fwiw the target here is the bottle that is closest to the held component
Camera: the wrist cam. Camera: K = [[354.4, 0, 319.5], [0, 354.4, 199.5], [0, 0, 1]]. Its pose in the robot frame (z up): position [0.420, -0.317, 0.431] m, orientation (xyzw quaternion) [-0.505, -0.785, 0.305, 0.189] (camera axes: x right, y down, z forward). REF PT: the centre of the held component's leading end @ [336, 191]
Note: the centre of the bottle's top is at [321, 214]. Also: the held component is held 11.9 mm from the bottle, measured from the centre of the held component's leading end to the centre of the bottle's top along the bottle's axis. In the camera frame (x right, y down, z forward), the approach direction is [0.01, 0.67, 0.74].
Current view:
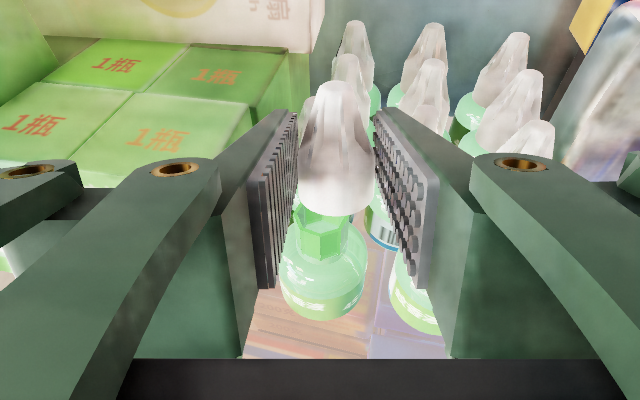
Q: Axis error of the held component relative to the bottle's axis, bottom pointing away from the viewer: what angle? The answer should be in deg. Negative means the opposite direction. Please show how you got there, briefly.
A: If it were straight, the held component would be seen about 43° from end-on
It's seen about 52° from end-on
Its top leans 52 - 43 = 9° away from the viewer, so its bottom points toward the viewer
Answer: -9
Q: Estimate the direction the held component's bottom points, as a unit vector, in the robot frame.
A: [0.13, 0.08, -0.99]
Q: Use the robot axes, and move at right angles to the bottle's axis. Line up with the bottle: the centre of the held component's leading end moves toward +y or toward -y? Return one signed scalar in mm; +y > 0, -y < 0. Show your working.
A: Move to the right ≈ -5.4 mm, along [-0.40, 0.92, 0.00]
Move away from the viewer ≈ -0.6 mm, along [-0.92, -0.40, 0.00]
y: -5.4 × 0.92 + -0.6 × -0.4 = -4.7 mm
Answer: -4.7
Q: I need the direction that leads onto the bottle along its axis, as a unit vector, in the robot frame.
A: [0.00, 0.00, -1.00]
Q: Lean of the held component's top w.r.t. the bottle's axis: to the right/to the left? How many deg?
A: Left, 1 degree
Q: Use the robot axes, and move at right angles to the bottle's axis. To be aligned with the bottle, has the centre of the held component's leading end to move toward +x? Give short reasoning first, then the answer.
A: Move to the right ≈ -5.4 mm, along [-0.40, 0.92, 0.00]
Move away from the viewer ≈ -0.6 mm, along [-0.92, -0.40, 0.00]
x: -5.4 × -0.4 + -0.6 × -0.92 = 2.7 mm
Answer: Yes
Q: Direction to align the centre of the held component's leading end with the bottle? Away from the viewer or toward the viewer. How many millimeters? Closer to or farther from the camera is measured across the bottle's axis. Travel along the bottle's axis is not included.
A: Toward, 0.6 mm
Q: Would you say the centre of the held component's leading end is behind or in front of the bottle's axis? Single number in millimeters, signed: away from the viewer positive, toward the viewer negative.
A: 0.6
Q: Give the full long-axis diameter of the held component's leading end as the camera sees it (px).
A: 75 px
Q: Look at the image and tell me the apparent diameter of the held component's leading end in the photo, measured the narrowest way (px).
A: 46 px
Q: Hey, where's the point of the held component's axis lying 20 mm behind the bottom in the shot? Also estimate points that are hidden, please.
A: [335, 143]
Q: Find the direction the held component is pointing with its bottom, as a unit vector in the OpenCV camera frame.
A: [0.03, 0.77, 0.63]
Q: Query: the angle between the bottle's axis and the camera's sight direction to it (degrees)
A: 40 degrees
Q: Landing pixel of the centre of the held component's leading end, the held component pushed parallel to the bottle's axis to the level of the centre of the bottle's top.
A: [335, 212]
